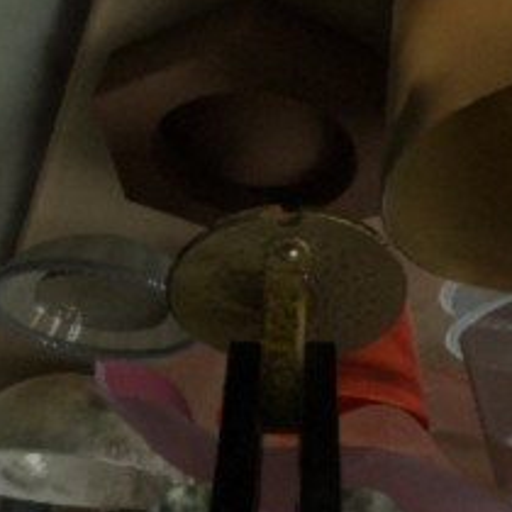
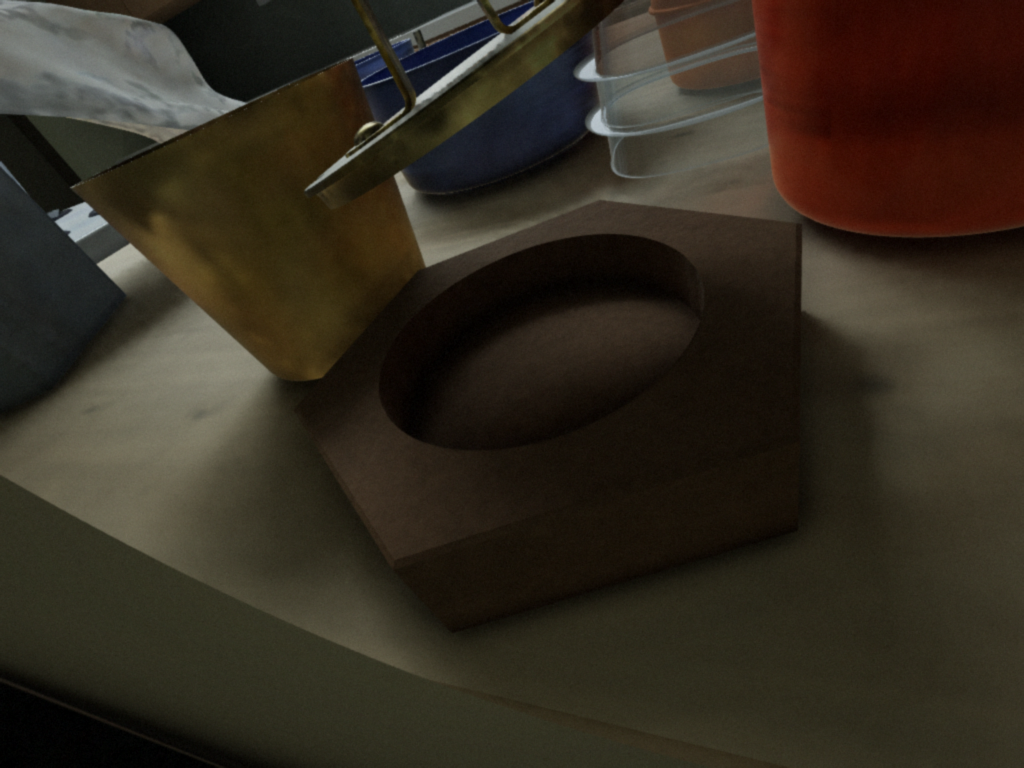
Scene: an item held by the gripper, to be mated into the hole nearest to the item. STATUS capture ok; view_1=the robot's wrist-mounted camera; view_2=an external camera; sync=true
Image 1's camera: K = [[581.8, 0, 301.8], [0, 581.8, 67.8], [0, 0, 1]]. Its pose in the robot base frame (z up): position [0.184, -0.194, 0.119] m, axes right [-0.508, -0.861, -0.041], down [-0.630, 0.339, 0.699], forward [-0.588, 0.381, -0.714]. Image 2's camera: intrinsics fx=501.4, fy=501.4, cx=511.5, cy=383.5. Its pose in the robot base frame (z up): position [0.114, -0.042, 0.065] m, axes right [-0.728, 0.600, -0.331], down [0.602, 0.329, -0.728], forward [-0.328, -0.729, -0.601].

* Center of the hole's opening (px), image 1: [254, 162]
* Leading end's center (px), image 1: [287, 284]
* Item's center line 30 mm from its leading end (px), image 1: [290, 407]
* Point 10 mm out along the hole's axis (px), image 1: [250, 192]
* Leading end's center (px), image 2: [473, 98]
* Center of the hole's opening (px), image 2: [531, 320]
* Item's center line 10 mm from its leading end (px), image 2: [434, 31]
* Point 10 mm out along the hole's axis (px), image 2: [512, 272]
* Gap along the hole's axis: 34.3 mm
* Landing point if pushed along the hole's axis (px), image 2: [539, 284]
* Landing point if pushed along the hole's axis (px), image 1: [294, 171]

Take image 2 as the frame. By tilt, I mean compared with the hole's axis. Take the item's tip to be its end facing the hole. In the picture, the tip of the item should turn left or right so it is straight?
left

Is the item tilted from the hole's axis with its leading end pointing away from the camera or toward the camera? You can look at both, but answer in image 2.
Toward

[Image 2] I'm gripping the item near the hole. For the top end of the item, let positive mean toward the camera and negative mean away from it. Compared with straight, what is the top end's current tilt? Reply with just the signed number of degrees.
-5

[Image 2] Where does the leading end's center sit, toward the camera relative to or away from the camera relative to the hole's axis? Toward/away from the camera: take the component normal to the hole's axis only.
Away
